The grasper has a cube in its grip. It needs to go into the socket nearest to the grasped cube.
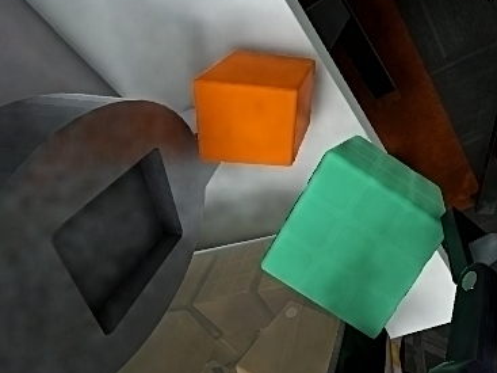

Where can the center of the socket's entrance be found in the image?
(134, 235)
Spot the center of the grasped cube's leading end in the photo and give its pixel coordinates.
(313, 189)
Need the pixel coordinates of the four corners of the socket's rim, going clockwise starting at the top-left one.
(46, 235), (158, 145), (183, 234), (107, 339)
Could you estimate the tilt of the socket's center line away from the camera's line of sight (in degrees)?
57.7°
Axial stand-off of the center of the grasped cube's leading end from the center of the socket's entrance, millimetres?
82 mm
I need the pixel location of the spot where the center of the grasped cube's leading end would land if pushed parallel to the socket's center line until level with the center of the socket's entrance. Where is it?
(135, 176)
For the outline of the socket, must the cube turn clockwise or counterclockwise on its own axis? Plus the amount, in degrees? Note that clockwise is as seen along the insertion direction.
counterclockwise, 20.3°
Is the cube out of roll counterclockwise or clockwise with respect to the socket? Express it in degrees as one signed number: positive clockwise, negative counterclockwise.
20.3
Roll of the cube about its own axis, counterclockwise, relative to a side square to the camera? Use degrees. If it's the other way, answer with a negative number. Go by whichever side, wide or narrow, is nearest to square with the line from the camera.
24.0
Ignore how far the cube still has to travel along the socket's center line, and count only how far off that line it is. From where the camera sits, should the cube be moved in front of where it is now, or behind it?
behind
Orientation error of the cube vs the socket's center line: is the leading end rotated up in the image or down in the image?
up
